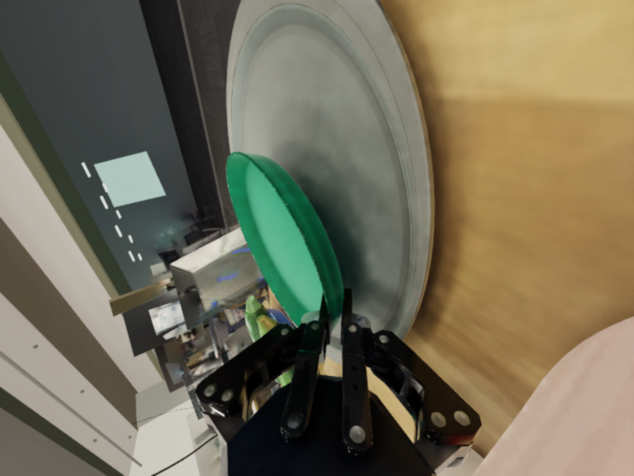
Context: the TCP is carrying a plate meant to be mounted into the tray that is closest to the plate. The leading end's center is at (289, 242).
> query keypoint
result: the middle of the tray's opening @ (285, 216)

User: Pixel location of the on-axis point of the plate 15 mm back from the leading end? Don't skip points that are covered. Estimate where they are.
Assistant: (275, 249)
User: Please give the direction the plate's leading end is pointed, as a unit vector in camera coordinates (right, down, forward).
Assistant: [0.81, -0.41, 0.42]
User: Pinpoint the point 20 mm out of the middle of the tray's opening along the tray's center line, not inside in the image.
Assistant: (267, 221)
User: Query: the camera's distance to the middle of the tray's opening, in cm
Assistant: 25.9 cm
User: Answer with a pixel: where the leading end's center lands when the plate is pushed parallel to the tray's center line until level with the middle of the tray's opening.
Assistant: (299, 239)
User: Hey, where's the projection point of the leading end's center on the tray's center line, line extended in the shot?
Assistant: (275, 219)
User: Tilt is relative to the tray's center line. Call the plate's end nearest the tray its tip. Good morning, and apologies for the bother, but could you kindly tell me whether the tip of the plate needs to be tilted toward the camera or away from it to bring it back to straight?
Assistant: Away
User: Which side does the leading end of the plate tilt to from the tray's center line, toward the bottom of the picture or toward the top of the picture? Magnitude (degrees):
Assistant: 7.1° up
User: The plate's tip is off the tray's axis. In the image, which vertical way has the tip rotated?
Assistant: Up
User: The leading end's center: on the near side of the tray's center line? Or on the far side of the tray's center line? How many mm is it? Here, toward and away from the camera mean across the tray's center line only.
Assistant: Hard to tell from this view: probably between 21.0 mm to the near side and 9.0 mm to the near side. I'd look again from closer, or from another side.
